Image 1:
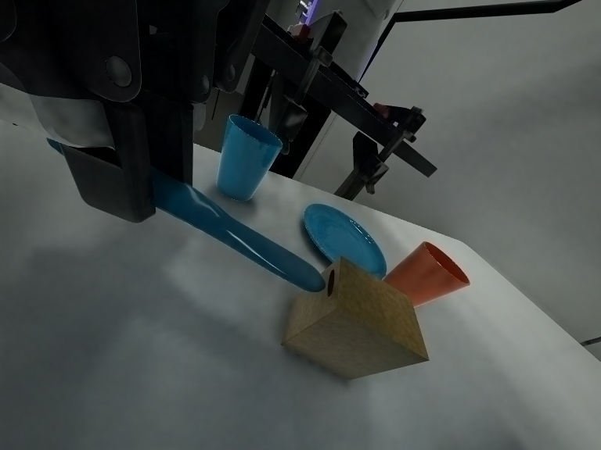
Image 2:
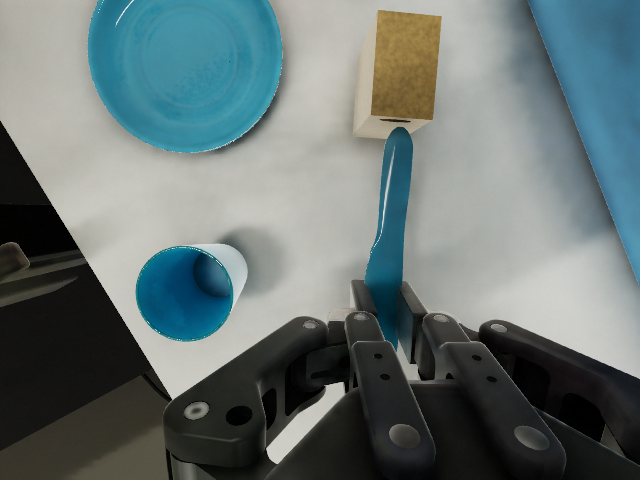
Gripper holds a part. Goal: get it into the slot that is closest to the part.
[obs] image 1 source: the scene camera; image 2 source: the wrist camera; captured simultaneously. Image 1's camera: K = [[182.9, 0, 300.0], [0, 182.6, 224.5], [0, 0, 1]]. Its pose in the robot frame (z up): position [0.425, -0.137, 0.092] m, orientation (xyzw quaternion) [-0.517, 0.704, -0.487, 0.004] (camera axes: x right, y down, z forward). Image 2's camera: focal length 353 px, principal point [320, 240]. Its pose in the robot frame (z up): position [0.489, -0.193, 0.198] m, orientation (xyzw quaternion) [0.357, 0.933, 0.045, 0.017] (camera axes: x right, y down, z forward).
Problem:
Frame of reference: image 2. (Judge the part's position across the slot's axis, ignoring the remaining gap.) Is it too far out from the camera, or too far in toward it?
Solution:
Too far out from the camera, 1.8 mm.
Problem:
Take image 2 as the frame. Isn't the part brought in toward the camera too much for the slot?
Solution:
No
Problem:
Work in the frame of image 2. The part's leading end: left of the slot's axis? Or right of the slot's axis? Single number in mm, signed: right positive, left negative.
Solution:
2.5
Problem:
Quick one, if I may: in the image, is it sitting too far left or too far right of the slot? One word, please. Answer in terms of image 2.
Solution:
right
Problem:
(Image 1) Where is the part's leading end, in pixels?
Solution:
[324, 286]
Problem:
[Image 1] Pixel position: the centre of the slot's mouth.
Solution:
[331, 282]
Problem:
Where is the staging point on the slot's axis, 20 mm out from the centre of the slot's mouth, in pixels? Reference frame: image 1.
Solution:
[290, 258]
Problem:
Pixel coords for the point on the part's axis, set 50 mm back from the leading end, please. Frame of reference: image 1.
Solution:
[215, 222]
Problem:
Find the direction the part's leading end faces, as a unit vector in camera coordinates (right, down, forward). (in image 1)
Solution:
[0.84, 0.52, 0.11]
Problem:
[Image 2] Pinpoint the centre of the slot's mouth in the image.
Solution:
[395, 120]
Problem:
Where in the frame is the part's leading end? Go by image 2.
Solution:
[400, 127]
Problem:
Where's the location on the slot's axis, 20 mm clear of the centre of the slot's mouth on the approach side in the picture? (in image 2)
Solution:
[391, 167]
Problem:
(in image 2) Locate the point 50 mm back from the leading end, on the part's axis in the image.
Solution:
[390, 241]
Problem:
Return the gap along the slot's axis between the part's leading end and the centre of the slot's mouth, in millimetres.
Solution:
2.4 mm
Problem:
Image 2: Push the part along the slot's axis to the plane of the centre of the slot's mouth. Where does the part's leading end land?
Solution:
[400, 121]
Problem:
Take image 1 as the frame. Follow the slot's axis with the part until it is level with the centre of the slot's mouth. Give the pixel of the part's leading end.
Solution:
[329, 288]
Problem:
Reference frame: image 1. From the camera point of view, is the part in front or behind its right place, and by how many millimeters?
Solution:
In front, 1.1 mm
